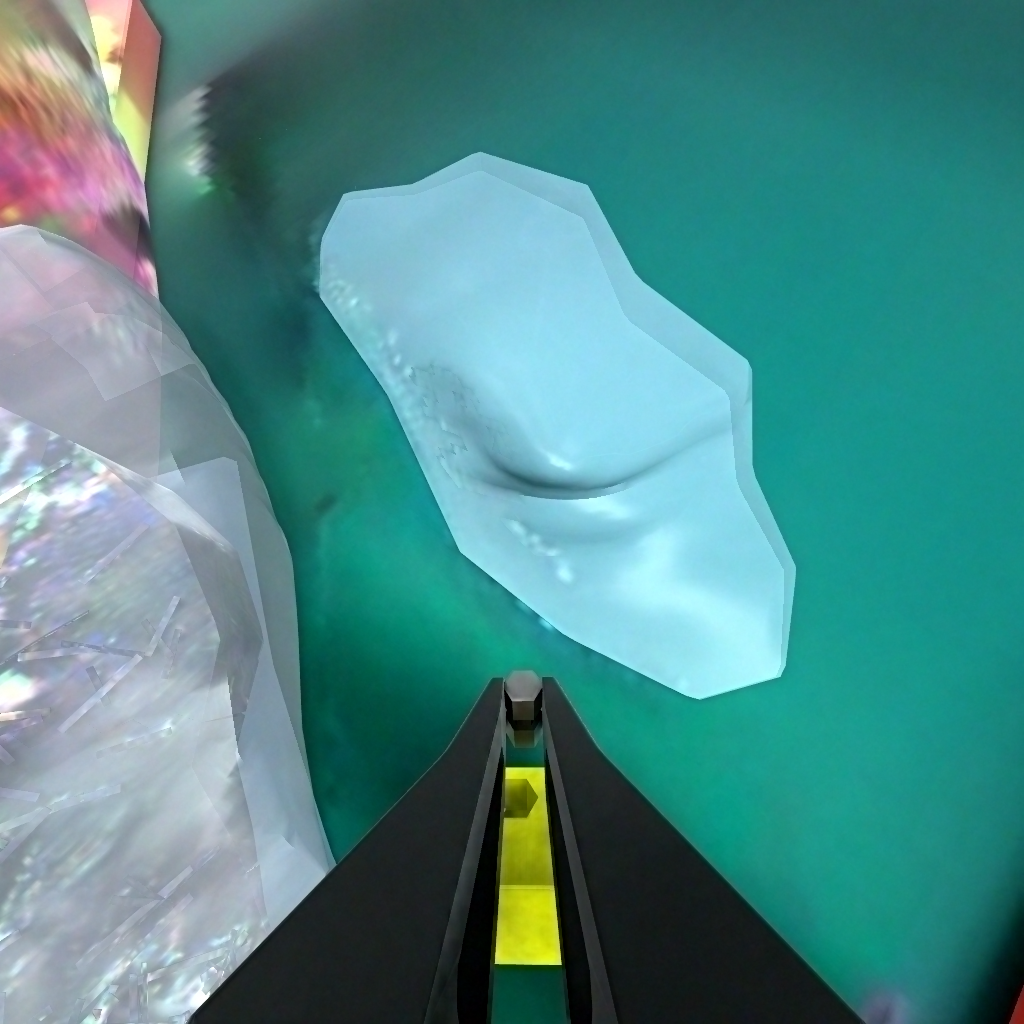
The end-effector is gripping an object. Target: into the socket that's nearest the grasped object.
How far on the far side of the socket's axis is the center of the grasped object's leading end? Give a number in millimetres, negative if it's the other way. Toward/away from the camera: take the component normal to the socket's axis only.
-0.5
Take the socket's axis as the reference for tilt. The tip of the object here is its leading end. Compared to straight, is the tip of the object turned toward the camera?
No
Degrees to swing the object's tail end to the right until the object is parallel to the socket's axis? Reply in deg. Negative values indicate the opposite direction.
1
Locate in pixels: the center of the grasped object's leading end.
[524, 732]
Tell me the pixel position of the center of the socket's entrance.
[514, 797]
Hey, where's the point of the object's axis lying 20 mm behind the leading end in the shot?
[522, 683]
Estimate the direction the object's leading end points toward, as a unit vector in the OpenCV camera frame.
[0.04, 0.86, 0.51]
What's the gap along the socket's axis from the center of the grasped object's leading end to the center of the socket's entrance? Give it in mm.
22.4 mm
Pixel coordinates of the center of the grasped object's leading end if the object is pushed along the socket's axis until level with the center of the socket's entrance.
[526, 798]
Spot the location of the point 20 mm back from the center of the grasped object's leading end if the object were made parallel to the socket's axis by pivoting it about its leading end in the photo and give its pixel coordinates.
[522, 667]
